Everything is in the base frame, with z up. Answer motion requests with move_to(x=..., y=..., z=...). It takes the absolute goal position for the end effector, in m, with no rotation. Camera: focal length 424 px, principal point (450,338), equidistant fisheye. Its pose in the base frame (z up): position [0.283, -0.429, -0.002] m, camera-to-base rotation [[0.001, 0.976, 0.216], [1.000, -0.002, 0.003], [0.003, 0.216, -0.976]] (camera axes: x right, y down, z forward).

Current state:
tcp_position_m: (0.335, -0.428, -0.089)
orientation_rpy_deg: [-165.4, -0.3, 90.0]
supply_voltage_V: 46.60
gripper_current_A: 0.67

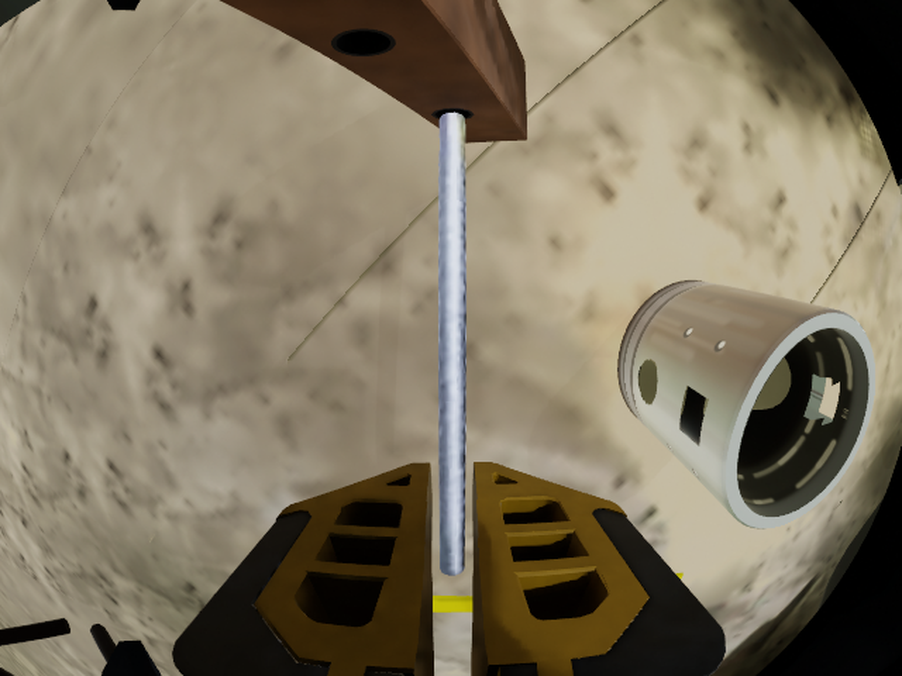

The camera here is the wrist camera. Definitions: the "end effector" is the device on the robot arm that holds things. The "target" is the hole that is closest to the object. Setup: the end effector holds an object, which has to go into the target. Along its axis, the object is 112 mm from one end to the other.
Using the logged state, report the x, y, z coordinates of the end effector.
(0.335, -0.428, -0.089)
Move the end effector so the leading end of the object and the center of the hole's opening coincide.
move_to(x=0.332, y=-0.428, z=-0.097)
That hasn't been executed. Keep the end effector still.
move_to(x=0.335, y=-0.428, z=-0.089)
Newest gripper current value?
0.67 A
